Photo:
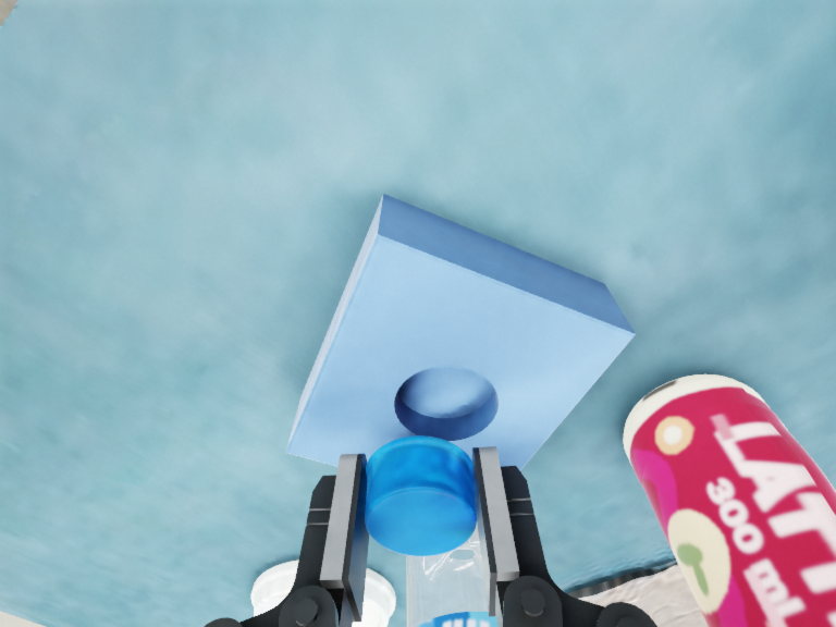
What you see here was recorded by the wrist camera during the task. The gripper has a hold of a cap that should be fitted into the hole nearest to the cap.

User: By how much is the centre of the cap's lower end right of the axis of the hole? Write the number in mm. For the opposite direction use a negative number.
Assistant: -8.9

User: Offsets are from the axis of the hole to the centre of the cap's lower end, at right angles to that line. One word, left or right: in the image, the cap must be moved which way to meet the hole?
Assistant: right

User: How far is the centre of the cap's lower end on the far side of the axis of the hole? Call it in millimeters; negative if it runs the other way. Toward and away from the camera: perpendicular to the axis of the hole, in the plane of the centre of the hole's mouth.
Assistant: 6.5

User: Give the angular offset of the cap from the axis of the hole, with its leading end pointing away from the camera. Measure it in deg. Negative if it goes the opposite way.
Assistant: 1

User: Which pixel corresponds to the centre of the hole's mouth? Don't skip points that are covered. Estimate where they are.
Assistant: [446, 405]

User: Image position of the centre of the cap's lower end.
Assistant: [420, 472]

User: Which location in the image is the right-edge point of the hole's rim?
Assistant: [499, 404]

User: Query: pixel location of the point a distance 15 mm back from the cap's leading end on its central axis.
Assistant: [421, 517]

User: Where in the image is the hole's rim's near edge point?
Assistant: [445, 365]

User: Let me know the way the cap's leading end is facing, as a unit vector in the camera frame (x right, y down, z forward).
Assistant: [-0.01, -0.54, 0.84]

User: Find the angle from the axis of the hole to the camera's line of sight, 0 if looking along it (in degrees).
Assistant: 45 deg

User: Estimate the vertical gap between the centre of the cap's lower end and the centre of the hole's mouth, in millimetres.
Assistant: 20.8 mm

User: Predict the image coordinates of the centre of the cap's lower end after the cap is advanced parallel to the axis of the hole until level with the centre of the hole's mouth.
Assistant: [419, 420]
